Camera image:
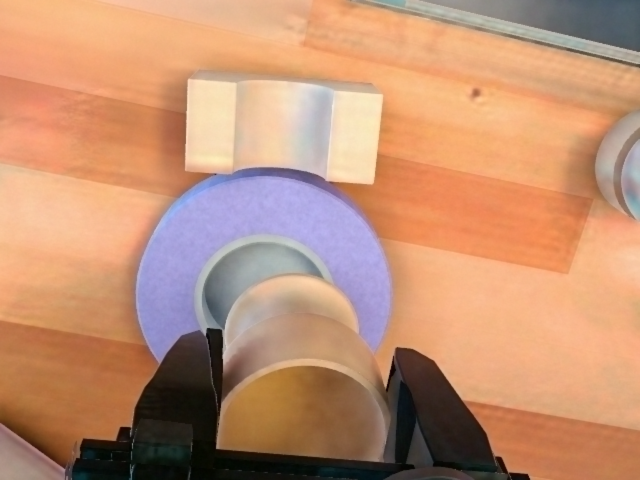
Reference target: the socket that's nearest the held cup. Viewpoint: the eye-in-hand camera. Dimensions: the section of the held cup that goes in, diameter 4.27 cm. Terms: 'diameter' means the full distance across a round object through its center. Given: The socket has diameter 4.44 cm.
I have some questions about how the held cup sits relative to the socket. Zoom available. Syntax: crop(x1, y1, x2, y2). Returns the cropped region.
crop(180, 190, 470, 480)
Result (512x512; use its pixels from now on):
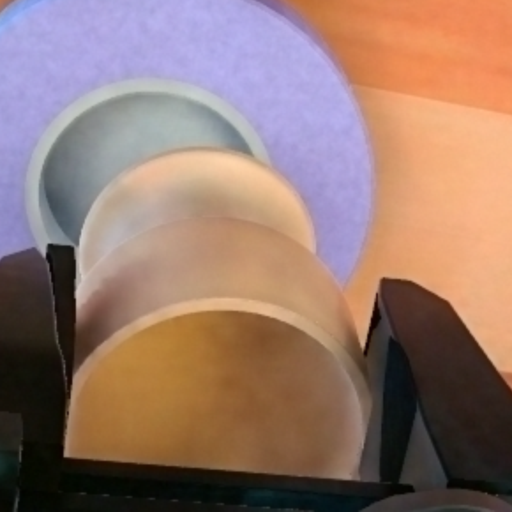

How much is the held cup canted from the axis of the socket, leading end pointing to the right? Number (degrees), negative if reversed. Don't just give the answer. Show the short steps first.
Leading end at (197, 252)
50 mm back along its center line: (214, 416)
If it were straight, that would be at (204, 399)
The difference has a component of 10.3 px to the right
At about 6.84 px/mm, that's 10.3 / 6.84 = 1.5 mm
Its back end leans asin(1.5 / 50) = 2° that way, so its leading end points to the left
Answer: -2

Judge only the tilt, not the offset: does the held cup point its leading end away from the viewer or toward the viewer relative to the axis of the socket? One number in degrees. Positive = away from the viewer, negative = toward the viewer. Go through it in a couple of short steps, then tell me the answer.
If it were straight, the held cup would be seen about 25° from end-on
It's seen about 29° from end-on
Its back end leans 29 - 25 = 4° away from the viewer, so its leading end points toward the viewer
Answer: -4
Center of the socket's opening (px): (150, 197)
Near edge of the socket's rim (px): (149, 91)
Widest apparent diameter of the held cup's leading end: 236 px
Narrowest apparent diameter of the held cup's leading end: 207 px
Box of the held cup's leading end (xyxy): [78, 144, 314, 354]
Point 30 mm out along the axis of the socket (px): (148, 262)
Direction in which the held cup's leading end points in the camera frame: [-0.08, -0.37, 0.93]
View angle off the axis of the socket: 23°
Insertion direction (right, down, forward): [-0.05, -0.31, 0.95]
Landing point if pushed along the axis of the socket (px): (195, 196)
